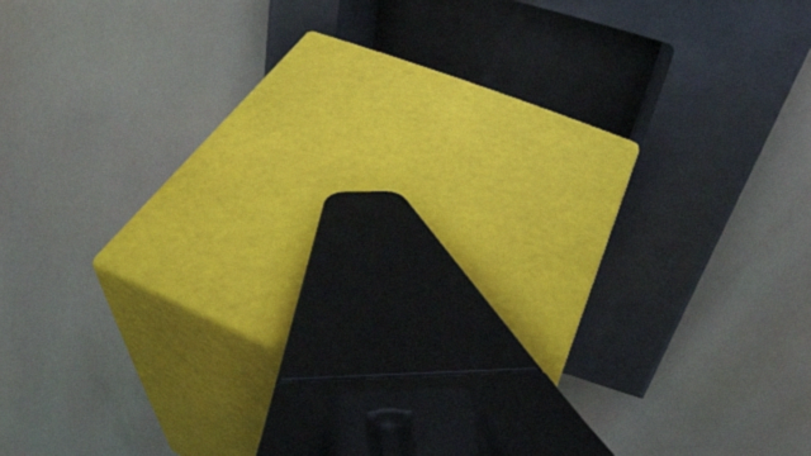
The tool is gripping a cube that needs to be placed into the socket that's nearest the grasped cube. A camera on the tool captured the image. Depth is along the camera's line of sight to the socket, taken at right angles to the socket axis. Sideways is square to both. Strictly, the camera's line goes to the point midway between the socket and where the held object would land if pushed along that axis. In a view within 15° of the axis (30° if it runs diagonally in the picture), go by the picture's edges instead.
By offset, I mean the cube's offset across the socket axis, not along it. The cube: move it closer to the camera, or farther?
Closer

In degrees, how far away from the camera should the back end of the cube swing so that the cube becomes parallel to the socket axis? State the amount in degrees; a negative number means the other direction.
-19

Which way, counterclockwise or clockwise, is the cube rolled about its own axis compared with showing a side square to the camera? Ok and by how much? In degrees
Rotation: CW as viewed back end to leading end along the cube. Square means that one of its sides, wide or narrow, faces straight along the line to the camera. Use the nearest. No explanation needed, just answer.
12° counterclockwise

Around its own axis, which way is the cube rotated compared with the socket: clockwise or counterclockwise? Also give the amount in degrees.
2° clockwise

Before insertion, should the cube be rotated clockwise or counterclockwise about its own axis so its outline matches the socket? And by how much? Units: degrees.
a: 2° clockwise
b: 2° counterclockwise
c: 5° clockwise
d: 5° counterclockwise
b

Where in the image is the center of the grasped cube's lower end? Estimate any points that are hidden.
(445, 202)

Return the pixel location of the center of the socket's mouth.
(468, 155)

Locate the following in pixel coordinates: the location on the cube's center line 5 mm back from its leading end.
(436, 219)

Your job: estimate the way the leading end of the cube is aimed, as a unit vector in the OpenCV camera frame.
[0.40, -0.68, 0.61]

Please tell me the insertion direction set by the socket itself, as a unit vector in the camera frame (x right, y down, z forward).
[0.28, -0.47, 0.84]

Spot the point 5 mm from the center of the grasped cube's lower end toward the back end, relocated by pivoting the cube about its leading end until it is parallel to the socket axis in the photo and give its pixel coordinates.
(439, 214)

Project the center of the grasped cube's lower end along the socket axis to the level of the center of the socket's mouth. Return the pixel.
(461, 173)

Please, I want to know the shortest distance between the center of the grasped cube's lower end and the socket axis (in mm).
4.6
